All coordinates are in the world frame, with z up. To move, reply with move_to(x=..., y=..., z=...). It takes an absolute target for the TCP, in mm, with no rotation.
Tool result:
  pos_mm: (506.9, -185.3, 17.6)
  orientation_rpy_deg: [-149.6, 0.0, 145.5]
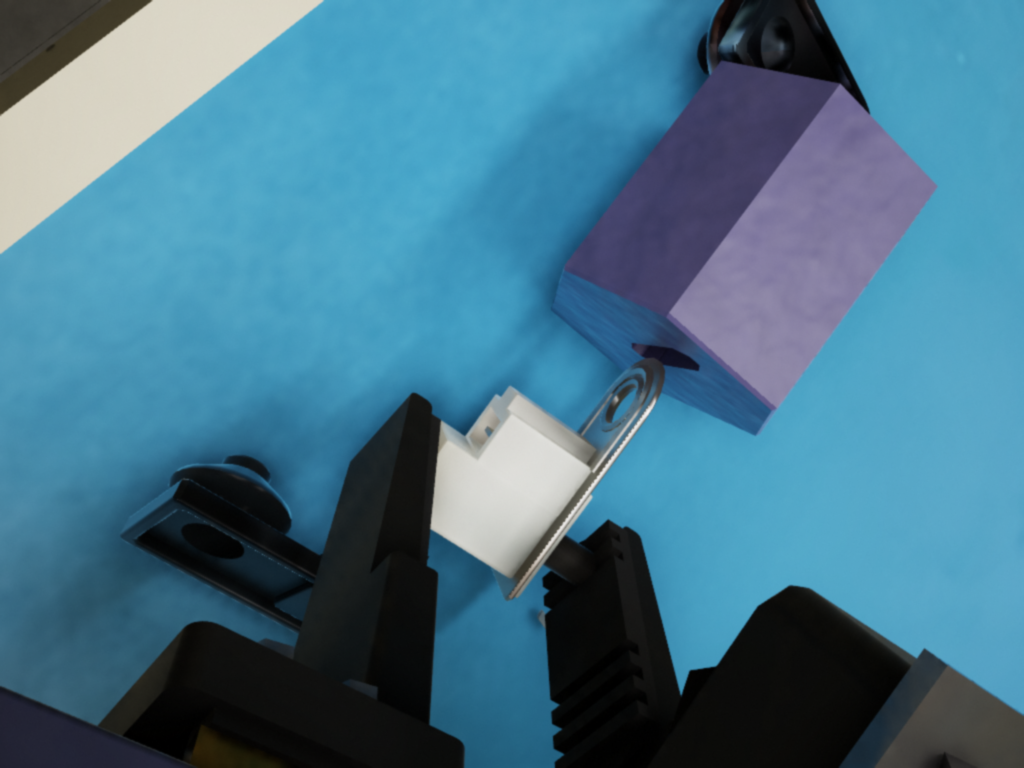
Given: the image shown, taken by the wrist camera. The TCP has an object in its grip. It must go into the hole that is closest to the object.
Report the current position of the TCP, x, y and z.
(506.9, -185.3, 17.6)
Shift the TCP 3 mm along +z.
move_to(x=506.9, y=-185.3, z=20.6)
